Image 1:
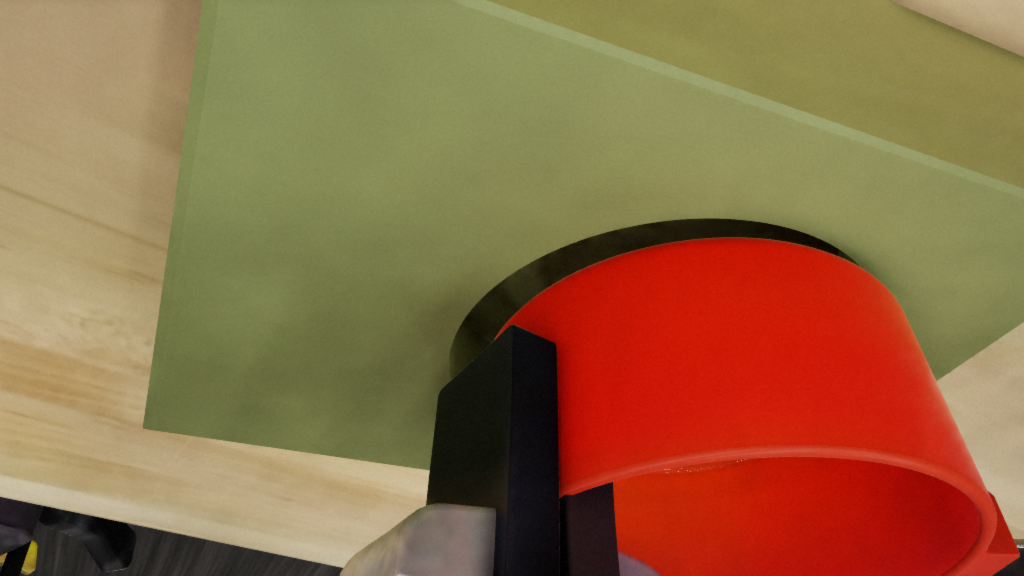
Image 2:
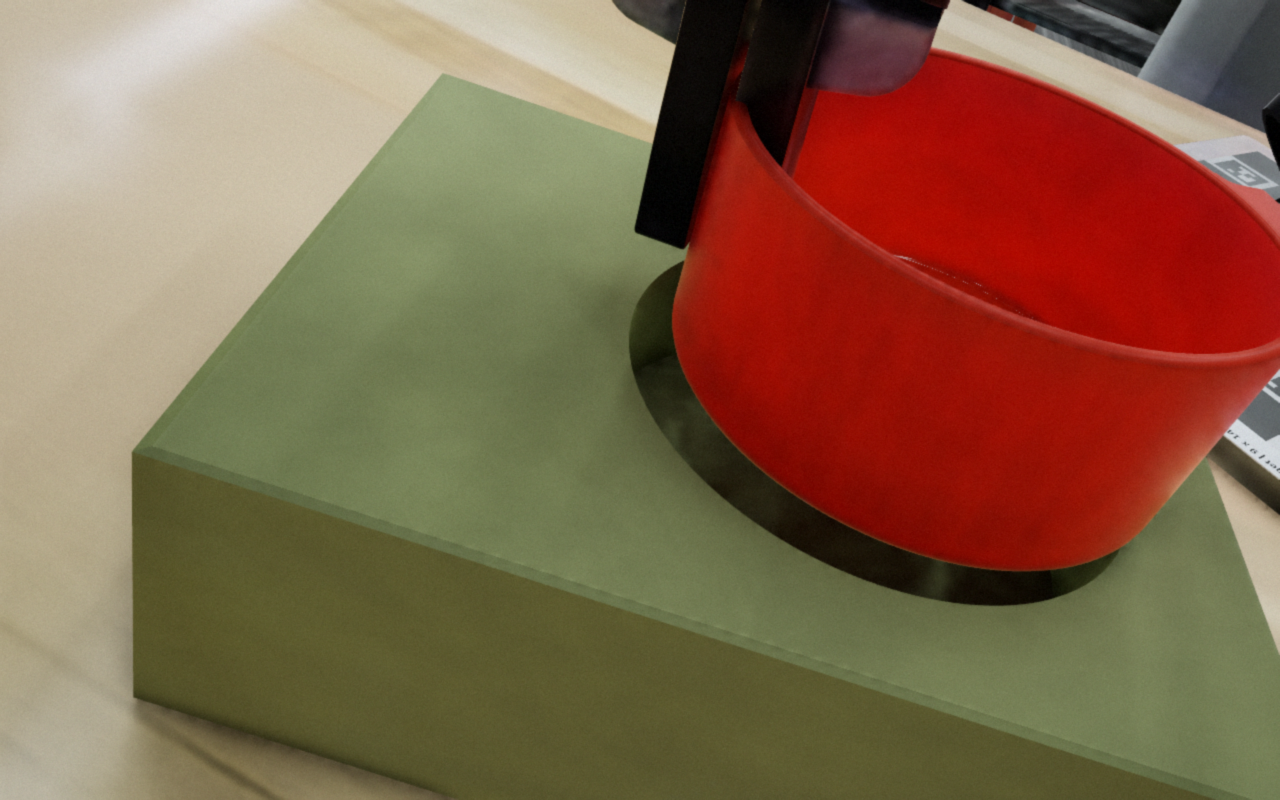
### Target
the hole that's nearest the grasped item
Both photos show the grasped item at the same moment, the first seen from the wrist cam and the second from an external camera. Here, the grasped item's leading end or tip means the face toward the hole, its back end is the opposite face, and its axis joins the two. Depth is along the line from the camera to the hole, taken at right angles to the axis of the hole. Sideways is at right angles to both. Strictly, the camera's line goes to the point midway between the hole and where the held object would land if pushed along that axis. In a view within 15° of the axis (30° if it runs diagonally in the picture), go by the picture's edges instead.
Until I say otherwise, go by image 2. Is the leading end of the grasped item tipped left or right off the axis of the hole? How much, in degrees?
right, 1°
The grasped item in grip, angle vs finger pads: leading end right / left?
left
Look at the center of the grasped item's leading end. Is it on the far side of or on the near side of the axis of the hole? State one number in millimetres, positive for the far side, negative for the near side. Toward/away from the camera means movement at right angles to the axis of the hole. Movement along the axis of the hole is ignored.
+3.1
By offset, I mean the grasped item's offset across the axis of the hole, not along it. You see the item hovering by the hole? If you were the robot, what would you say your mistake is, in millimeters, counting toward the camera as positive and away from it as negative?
-3.1 mm
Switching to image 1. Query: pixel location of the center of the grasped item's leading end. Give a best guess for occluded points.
(685, 368)
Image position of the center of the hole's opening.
(660, 364)
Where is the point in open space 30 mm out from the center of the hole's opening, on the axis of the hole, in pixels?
(691, 531)
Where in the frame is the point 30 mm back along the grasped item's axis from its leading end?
(716, 537)
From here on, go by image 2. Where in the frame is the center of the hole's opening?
(881, 397)
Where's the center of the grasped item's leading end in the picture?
(908, 388)
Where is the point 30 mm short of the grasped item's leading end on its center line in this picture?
(1002, 206)
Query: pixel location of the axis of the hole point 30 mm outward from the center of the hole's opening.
(978, 216)
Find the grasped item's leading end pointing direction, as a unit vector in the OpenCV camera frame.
[-0.25, 0.75, 0.61]
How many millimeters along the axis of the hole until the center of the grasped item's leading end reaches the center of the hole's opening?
1.4 mm
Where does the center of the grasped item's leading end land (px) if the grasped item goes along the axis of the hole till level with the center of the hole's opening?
(904, 395)
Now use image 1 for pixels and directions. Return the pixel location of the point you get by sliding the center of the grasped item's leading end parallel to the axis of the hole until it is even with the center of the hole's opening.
(684, 362)
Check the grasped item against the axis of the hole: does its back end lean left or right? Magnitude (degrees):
left, 1°
